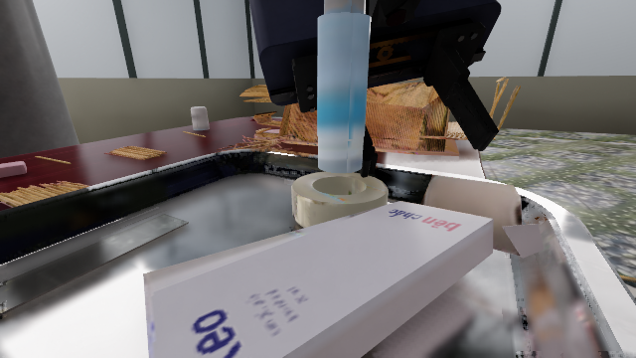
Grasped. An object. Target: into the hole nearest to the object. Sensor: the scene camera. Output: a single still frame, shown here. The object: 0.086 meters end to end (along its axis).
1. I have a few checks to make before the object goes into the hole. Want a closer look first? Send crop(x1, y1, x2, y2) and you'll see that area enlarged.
crop(160, 0, 450, 290)
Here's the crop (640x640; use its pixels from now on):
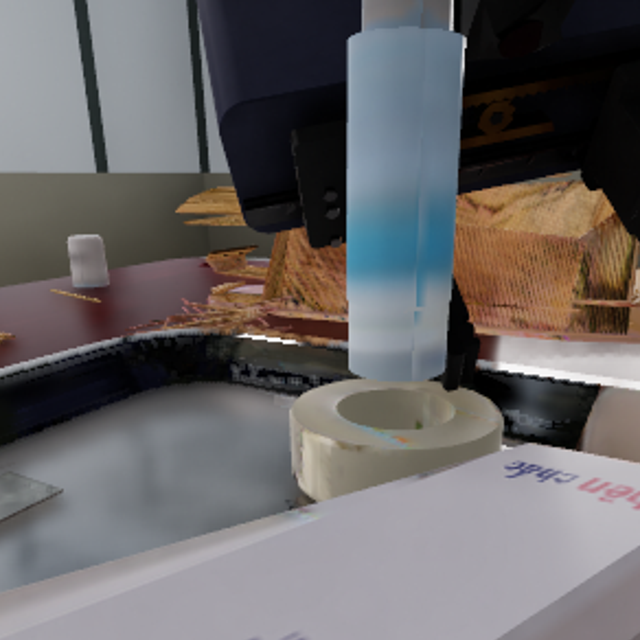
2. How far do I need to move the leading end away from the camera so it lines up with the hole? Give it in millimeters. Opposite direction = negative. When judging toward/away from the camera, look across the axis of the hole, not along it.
5.1
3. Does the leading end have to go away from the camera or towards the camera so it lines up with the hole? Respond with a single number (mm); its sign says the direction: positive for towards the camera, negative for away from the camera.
-5.1
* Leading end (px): (396, 366)
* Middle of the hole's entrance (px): (395, 408)
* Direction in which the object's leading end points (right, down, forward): [0.00, 0.94, 0.33]
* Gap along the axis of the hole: 11.6 mm
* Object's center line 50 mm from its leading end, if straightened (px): (402, 117)
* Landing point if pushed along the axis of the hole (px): (395, 416)
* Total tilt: 0.4°
